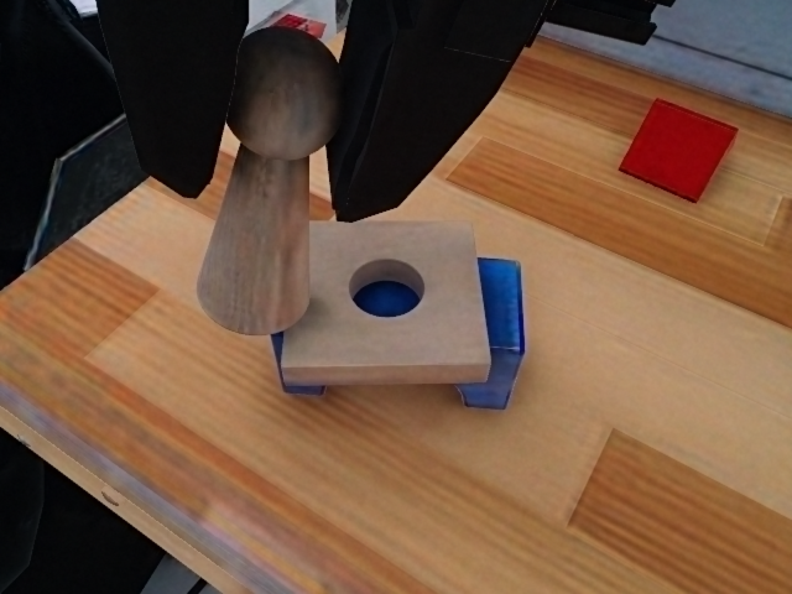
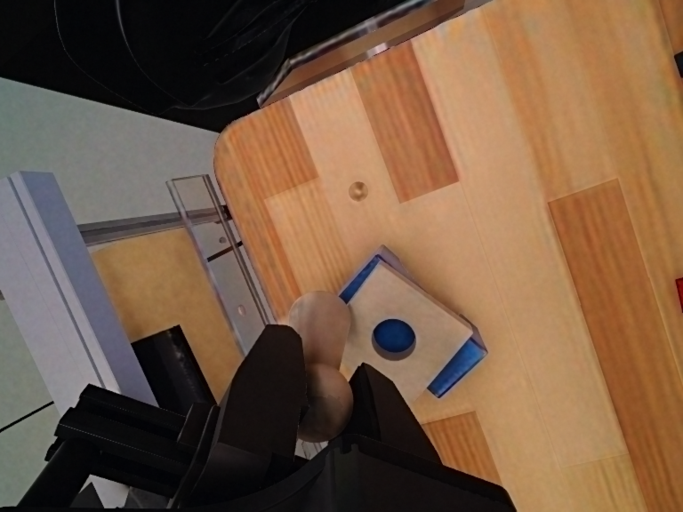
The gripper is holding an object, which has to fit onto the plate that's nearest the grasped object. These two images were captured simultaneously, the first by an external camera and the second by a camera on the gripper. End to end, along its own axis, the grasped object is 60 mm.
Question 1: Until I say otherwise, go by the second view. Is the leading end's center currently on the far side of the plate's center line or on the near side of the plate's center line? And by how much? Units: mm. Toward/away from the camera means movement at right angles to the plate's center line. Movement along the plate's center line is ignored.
0.1 mm to the near side
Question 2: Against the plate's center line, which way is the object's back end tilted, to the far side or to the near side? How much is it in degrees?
3° to the far side
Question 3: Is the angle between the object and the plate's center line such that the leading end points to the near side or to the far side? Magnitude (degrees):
3° to the near side
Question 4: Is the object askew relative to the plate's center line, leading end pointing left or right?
Left
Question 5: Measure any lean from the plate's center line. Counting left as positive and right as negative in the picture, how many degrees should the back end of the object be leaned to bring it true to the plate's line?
13°
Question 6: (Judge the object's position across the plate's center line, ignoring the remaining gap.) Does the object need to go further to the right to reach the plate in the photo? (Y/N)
Y
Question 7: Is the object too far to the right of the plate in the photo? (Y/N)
N
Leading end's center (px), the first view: (254, 291)
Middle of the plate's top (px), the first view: (385, 285)
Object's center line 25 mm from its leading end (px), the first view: (266, 208)
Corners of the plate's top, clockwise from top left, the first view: (294, 219), (473, 219), (492, 363), (279, 365)
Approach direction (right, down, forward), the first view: [-0.02, 0.62, 0.78]
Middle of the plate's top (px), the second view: (393, 339)
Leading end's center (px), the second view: (319, 318)
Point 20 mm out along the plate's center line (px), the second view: (390, 360)
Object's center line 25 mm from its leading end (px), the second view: (318, 352)
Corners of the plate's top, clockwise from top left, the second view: (378, 262), (475, 332), (406, 412), (316, 346)
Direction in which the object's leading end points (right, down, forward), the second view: [-0.03, -0.30, 0.95]
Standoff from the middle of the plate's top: 8.0 mm
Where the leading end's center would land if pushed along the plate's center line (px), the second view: (324, 312)
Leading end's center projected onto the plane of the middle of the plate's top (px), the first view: (259, 314)
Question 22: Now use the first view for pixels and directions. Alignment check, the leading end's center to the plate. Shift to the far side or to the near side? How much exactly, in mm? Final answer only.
4.3 mm to the far side
